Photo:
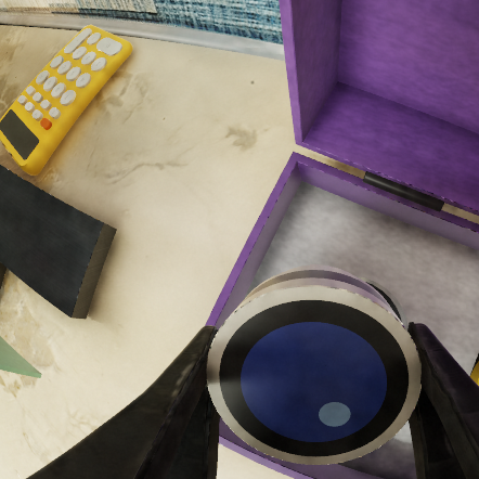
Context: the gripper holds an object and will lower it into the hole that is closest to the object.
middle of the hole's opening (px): [345, 336]
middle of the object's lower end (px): [316, 328]
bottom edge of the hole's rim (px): [346, 396]

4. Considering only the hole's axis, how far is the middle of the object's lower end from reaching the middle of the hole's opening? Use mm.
Hard to tell from nearly end-on: probably 21 to 39 mm. A look from the side would settle it.
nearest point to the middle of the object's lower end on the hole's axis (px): [348, 342]
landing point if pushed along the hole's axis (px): [320, 325]

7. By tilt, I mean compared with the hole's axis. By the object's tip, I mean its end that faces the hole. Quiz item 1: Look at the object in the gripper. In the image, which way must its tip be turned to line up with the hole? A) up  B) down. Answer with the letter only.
B

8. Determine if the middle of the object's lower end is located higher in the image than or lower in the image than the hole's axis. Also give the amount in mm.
5 mm higher

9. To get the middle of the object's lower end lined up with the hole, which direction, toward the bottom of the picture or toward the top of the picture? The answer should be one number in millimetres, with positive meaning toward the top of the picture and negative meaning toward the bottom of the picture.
-5

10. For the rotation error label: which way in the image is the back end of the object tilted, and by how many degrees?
Right, 2°

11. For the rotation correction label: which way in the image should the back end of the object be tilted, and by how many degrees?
Left, 2°
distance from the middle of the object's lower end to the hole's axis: 13 mm
